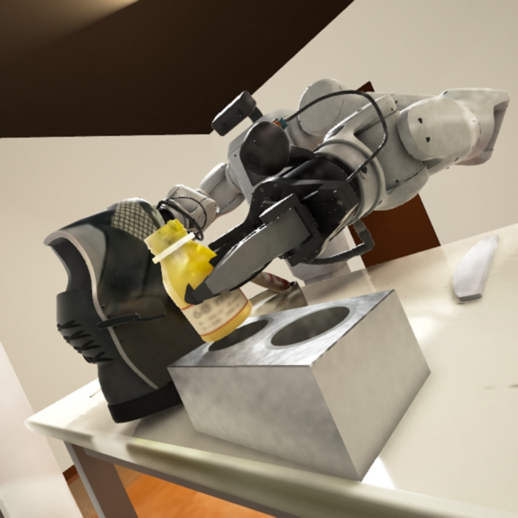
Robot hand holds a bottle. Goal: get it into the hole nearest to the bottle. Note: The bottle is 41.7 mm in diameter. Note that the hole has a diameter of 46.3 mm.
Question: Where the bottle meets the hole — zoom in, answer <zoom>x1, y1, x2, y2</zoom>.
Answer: <zoom>100, 190, 360, 450</zoom>
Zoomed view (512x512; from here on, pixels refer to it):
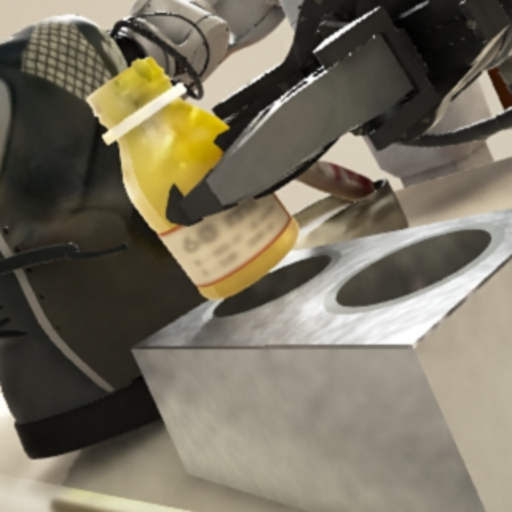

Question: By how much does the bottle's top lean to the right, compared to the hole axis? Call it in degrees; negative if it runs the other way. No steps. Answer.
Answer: -11.3

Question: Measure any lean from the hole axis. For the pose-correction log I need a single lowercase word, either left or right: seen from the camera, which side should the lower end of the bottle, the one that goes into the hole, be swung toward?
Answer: left

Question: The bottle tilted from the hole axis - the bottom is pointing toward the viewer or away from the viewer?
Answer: Away

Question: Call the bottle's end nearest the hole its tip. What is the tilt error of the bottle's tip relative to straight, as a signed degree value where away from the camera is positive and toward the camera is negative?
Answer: +6.4°

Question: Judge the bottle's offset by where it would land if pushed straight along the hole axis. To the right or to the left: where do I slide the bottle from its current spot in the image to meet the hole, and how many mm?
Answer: To the right, 2.6 mm

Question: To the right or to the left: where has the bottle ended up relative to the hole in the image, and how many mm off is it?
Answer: To the left, 2.6 mm

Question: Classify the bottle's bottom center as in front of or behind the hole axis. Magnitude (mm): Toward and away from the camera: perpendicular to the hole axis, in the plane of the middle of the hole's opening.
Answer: Hard to tell from this view: somewhere between 10.0 mm in front and 2.0 mm behind. A closer look or another angle would help.
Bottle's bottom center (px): [255, 265]
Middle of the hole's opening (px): [272, 284]
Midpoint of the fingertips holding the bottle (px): [151, 220]
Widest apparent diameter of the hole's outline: 131 px
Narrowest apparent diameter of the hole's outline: 27 px
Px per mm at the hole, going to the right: 2.8
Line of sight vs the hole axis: 78.3 degrees
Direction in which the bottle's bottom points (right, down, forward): [0.56, 0.81, 0.16]
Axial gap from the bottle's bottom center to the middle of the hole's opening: 9.2 mm
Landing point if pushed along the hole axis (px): [266, 288]
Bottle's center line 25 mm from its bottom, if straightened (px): [226, 201]
